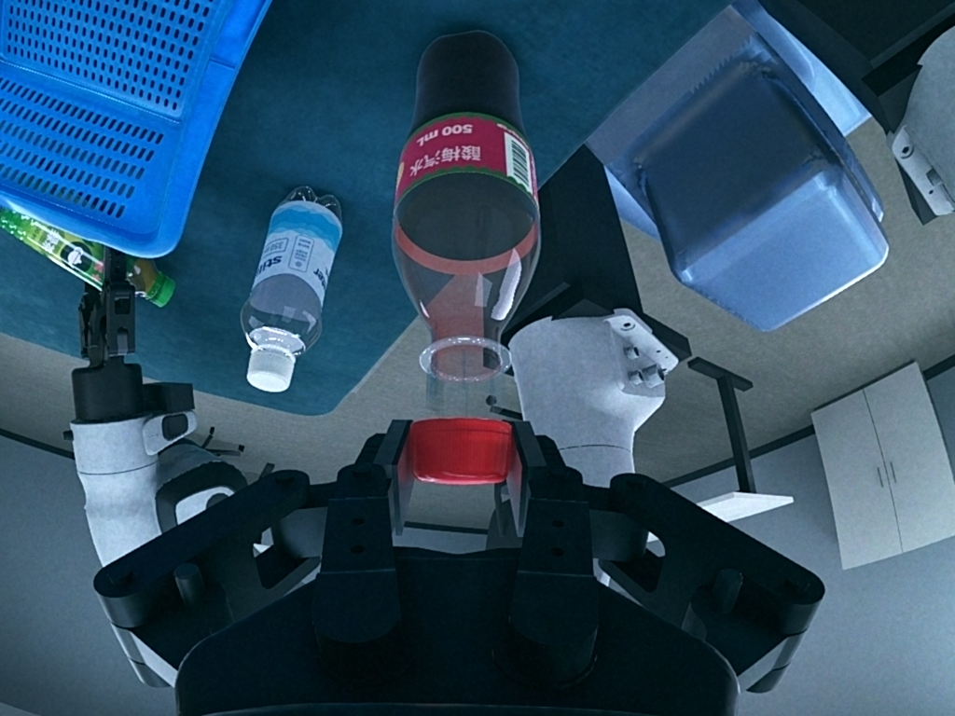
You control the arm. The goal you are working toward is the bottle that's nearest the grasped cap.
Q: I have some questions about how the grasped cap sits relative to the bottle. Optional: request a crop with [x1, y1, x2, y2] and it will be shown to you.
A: [380, 350, 540, 510]
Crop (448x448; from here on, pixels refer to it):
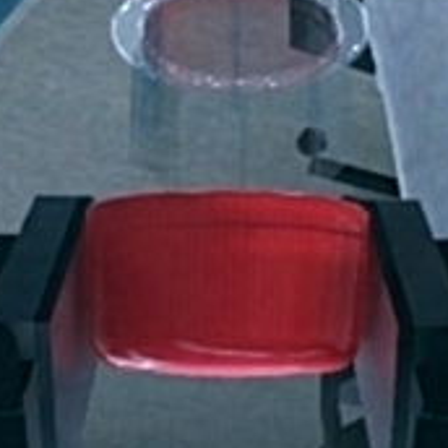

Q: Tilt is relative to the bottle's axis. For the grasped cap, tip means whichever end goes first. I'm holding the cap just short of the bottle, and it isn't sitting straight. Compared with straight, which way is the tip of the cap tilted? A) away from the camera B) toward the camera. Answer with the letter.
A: B

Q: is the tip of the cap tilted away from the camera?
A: no

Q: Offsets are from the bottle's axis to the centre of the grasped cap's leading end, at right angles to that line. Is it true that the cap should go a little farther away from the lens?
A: Yes

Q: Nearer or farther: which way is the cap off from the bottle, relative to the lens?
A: Nearer

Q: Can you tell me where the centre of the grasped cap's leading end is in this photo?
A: (227,211)

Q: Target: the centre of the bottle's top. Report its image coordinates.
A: (240,160)

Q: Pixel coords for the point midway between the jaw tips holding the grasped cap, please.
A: (226,295)

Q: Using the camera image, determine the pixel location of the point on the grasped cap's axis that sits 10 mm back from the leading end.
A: (226,300)

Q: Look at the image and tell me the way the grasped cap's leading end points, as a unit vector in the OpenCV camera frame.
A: [0.00, -0.96, 0.28]

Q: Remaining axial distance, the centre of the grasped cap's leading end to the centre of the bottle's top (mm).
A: 7.8 mm

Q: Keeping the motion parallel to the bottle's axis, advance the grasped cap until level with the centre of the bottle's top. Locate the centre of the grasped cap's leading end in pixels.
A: (227,148)
